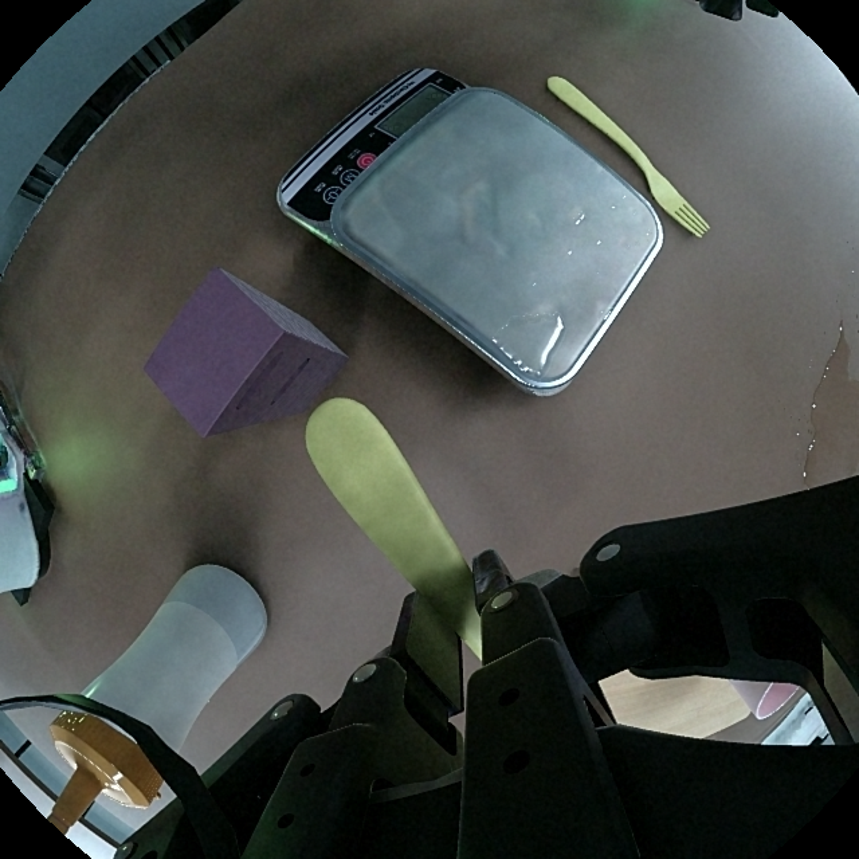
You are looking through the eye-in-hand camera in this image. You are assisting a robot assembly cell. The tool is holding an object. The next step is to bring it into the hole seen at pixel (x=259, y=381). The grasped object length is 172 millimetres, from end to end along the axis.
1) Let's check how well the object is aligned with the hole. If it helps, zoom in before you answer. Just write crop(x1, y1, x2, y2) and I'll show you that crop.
crop(150, 120, 620, 590)
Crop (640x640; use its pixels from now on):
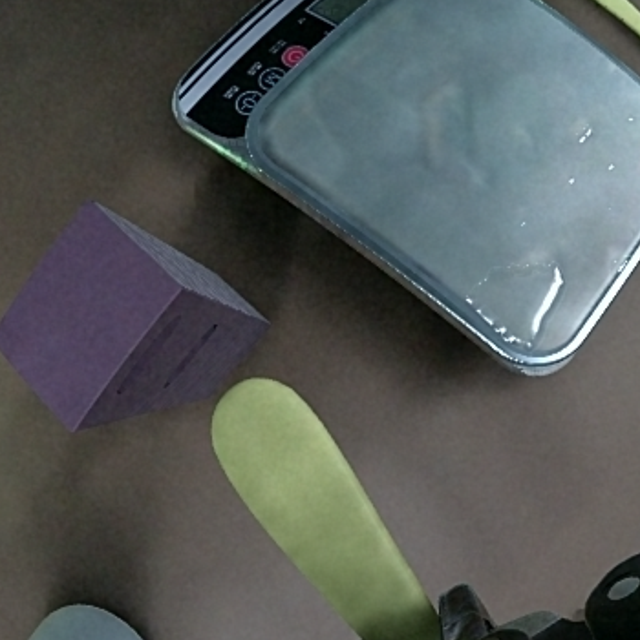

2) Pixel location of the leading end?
(232, 387)

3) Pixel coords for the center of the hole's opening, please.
(148, 355)

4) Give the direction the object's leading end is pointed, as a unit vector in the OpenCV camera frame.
[-0.57, -0.82, 0.05]

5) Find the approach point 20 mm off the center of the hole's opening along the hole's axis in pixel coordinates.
(209, 413)

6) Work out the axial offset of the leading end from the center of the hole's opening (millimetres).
21.1 mm

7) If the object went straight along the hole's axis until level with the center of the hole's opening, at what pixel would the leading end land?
(163, 323)

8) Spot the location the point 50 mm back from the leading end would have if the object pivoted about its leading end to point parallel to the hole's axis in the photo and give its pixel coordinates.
(406, 542)

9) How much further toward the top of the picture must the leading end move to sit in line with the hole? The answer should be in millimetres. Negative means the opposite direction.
-7.5

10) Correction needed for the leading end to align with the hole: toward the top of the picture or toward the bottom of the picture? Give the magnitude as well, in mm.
down, 7.5 mm

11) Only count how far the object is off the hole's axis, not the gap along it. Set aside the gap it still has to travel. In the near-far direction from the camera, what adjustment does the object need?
Move it farther from the camera.

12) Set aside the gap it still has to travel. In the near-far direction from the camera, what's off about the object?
It's too near the camera.

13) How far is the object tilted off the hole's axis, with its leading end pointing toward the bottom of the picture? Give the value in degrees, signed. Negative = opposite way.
-14

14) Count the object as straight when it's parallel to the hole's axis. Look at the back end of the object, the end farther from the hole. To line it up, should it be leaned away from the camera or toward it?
Away

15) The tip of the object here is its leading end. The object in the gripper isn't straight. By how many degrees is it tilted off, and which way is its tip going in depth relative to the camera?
6°, tip away from the camera
